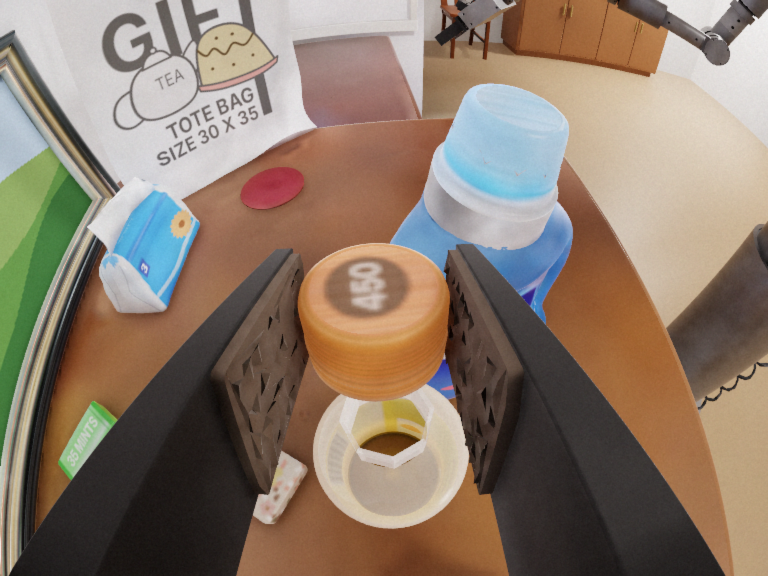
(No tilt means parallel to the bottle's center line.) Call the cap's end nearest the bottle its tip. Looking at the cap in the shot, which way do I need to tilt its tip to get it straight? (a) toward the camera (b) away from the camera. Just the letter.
b

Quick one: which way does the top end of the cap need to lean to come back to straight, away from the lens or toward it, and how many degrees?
Toward the lens, 11.1°

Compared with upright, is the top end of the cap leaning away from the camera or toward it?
away

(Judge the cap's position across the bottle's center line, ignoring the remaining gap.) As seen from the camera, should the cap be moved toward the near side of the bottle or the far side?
near

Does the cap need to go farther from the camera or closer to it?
Closer to the camera, by 11.3 mm.
